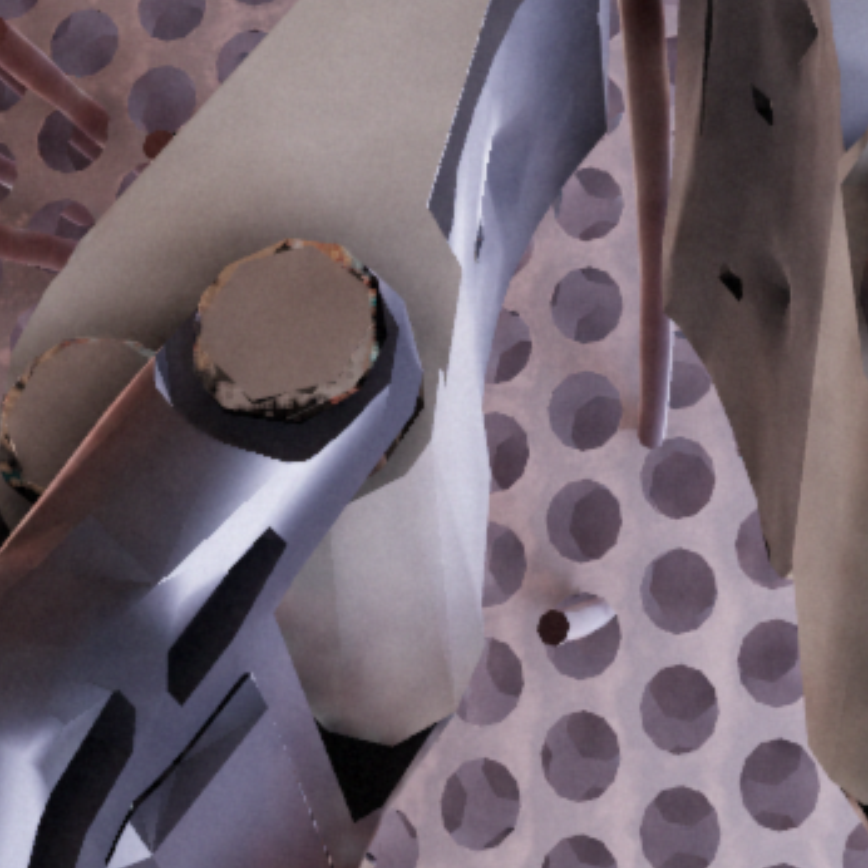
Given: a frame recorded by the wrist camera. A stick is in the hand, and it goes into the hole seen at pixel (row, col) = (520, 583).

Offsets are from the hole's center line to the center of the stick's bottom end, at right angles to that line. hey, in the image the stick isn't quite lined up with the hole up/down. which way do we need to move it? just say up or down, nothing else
down
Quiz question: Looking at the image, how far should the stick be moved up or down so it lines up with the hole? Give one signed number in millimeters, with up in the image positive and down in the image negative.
-8.1 mm
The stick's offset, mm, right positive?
7.2 mm
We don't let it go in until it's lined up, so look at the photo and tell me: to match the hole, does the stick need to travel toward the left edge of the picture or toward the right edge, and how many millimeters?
Toward the left edge, 7.2 mm
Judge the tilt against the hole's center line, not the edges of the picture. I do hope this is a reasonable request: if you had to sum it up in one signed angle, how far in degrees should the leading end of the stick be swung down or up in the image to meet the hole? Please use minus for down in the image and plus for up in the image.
+15.7°
